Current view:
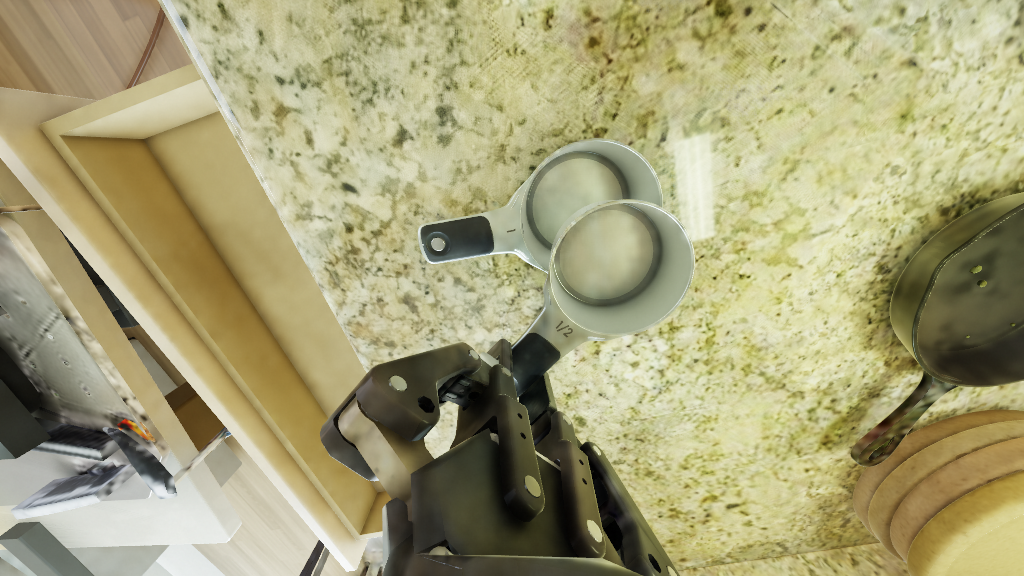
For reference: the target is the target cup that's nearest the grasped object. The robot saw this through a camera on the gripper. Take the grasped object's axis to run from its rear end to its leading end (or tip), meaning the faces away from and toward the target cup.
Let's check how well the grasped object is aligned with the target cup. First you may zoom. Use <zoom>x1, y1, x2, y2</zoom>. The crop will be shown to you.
<zoom>480, 80, 790, 390</zoom>
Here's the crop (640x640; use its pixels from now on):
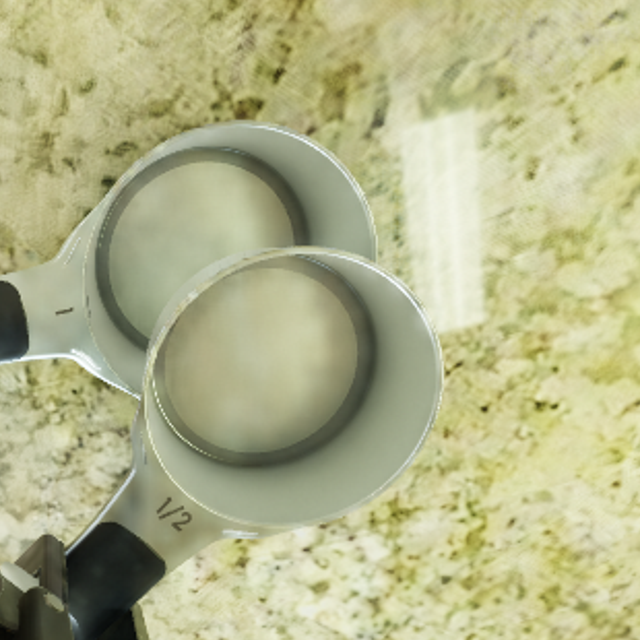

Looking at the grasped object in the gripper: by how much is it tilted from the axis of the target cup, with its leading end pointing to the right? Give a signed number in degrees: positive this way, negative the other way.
2

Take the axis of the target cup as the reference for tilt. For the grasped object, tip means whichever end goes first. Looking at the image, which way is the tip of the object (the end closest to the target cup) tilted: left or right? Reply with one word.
right

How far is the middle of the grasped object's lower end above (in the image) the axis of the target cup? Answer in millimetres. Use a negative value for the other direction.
-22

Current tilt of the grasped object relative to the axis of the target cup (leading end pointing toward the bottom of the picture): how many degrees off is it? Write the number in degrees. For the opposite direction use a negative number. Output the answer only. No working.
2

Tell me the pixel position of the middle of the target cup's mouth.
[227, 284]

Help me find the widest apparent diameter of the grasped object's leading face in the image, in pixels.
234 px

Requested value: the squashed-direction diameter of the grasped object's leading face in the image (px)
212 px

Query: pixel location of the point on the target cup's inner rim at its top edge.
[242, 125]

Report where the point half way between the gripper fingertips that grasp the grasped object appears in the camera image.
[70, 592]

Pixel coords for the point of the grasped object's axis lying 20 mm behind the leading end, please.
[275, 383]

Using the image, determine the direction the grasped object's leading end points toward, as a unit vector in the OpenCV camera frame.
[0.06, -0.34, 0.94]

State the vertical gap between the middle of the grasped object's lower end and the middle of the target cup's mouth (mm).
8 mm

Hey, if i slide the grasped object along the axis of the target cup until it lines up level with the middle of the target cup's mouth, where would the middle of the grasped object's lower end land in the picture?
[252, 356]

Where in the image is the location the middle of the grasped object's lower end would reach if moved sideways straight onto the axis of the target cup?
[233, 289]

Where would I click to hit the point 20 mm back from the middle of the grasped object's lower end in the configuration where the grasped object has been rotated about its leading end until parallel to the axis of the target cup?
[278, 386]
